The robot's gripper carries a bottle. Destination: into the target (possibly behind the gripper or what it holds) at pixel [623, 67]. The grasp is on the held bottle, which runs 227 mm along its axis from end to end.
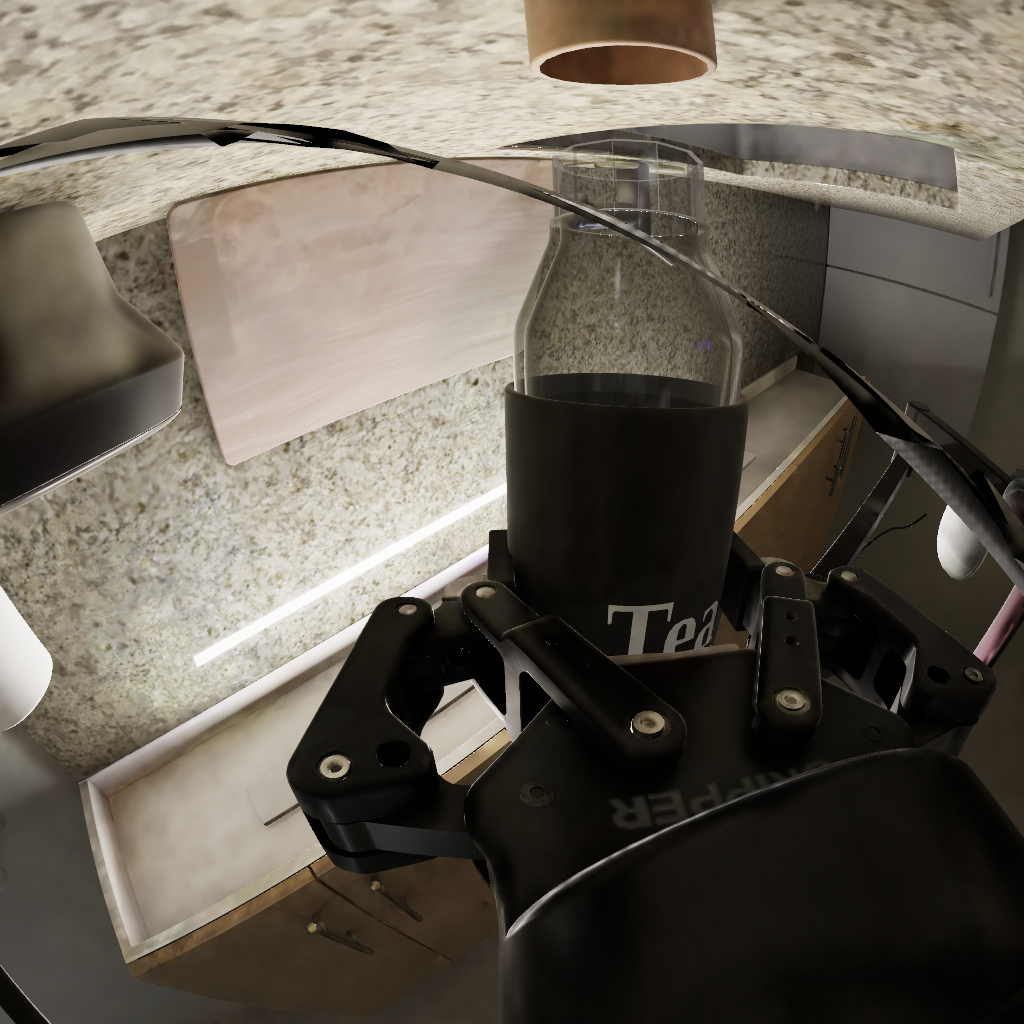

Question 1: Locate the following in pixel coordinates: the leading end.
(626, 162)
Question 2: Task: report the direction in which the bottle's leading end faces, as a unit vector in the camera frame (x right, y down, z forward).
[-0.02, -0.93, -0.38]
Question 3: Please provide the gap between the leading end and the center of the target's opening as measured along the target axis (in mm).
26
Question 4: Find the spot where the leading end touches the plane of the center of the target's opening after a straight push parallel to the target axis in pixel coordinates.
(621, 74)
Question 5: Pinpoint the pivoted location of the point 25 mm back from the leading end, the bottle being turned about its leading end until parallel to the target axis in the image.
(629, 249)
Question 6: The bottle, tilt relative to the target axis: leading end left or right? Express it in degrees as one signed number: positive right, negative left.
+1
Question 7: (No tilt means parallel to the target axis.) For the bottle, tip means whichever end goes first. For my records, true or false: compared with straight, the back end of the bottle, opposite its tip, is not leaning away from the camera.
True
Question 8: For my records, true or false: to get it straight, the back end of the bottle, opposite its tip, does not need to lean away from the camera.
False
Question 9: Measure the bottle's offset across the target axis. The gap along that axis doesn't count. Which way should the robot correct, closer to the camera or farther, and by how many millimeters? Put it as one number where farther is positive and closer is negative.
-7 mm
